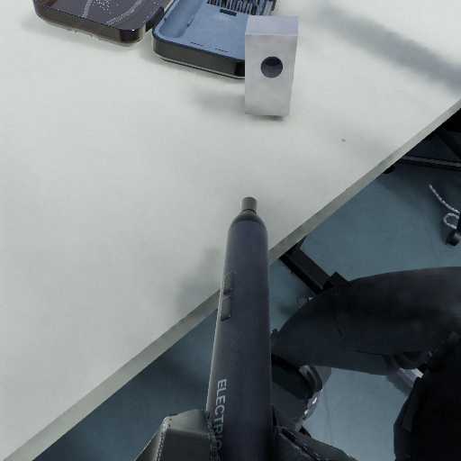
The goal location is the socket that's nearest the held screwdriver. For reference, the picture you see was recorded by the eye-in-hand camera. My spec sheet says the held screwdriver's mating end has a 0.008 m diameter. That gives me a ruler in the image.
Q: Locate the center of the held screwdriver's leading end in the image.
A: (249, 203)
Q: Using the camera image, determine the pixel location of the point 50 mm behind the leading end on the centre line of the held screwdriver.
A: (245, 282)
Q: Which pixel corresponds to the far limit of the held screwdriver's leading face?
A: (248, 210)
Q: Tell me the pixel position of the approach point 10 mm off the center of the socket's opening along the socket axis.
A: (270, 76)
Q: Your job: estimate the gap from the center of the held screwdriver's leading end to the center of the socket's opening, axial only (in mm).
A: 106 mm
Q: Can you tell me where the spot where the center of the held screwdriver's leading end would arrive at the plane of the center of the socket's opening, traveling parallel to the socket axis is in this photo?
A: (263, 78)
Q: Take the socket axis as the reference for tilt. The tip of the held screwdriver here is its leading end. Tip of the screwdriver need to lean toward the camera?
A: Yes
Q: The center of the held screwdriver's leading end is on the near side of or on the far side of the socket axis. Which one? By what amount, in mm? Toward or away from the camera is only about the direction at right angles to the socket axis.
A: far side, 8 mm
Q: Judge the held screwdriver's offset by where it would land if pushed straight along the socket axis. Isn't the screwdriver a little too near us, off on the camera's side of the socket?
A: No
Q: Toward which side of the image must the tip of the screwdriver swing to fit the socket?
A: Right
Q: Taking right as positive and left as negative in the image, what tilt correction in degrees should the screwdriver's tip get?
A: 2°
